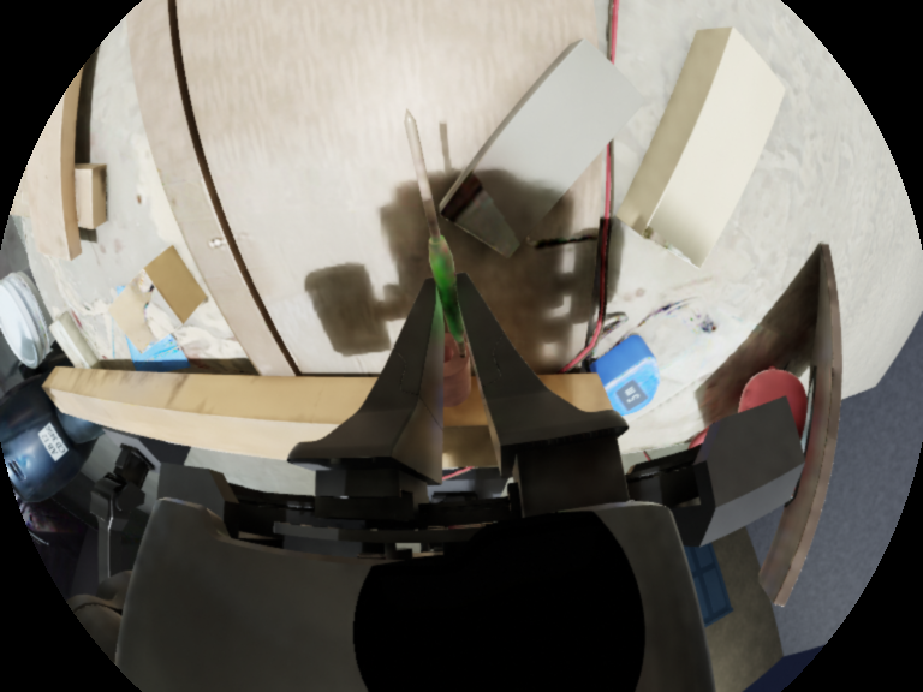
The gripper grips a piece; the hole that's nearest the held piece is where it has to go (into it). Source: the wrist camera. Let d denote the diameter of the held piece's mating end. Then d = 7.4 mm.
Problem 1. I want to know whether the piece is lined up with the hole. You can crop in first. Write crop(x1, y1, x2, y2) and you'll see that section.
crop(400, 290, 530, 420)
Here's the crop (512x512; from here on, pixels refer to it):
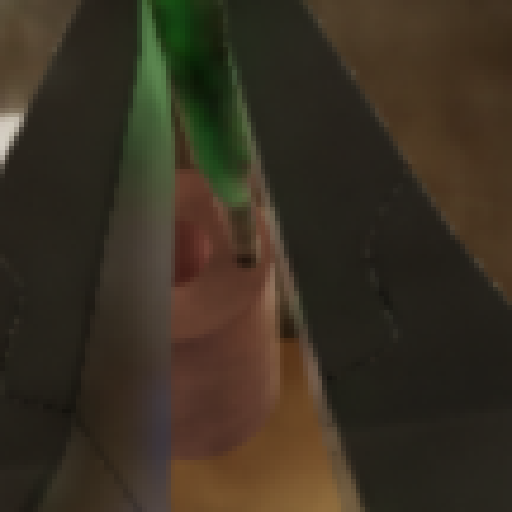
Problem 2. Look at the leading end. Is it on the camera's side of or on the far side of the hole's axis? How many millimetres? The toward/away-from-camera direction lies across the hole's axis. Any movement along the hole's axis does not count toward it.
4.2 mm to the camera's side
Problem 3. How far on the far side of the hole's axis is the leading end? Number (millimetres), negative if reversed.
-4.2
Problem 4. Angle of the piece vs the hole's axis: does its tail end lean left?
yes
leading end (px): (247, 258)
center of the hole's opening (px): (169, 252)
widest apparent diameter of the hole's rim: 80 px
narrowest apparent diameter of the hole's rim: 67 px
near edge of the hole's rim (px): (173, 286)
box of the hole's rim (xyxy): [129, 218, 209, 286]
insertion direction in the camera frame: [0.05, 0.54, 0.84]
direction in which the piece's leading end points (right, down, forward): [0.12, 0.55, 0.83]
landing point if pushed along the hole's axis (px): (248, 270)
